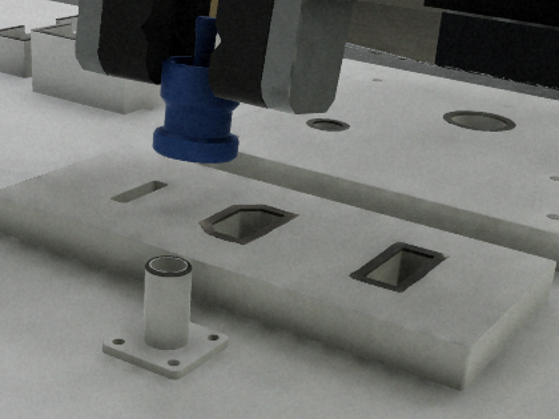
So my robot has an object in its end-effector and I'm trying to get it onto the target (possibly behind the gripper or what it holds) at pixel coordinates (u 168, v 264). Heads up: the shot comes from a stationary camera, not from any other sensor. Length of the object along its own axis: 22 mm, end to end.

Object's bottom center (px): [194, 153]
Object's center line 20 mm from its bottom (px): [206, 31]
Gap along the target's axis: 20.2 mm
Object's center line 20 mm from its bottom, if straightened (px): [199, 32]
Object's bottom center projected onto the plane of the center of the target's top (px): [190, 262]

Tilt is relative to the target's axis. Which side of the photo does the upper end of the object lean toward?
The right.

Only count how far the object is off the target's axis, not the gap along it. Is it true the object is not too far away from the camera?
No

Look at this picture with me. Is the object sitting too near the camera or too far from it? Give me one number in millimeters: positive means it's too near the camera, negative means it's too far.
-1.2 mm

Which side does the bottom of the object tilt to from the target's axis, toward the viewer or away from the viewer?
Toward

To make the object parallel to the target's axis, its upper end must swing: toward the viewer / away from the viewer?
Toward
